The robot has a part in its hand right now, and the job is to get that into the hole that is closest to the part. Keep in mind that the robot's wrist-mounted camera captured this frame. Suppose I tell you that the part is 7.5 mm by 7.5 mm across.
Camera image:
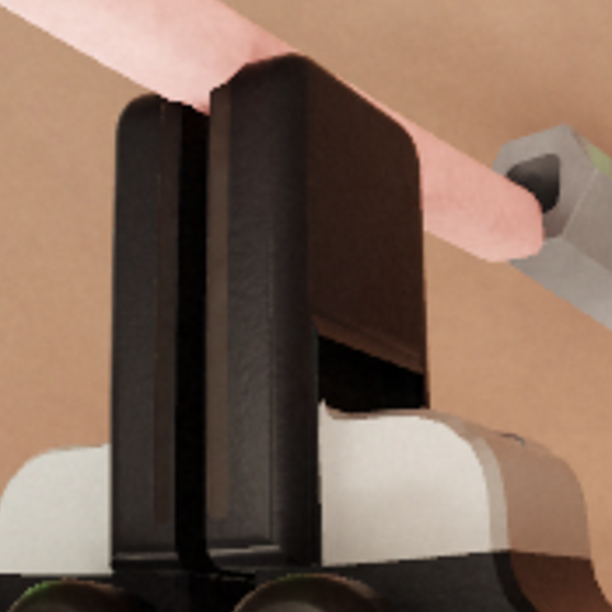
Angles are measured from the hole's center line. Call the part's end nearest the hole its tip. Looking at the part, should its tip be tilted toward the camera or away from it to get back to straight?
toward

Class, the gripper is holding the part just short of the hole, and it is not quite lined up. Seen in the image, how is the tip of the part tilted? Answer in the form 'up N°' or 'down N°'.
up 3°

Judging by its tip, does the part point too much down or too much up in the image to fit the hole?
up

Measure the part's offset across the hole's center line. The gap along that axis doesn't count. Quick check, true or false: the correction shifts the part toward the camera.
False

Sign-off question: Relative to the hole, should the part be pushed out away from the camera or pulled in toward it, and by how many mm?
Out away from the camera, 3.9 mm

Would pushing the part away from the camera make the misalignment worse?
No

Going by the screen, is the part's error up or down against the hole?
The error is down on the screen.

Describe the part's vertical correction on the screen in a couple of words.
Move it up

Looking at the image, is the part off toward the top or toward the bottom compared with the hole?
It's off toward the bottom of the image.
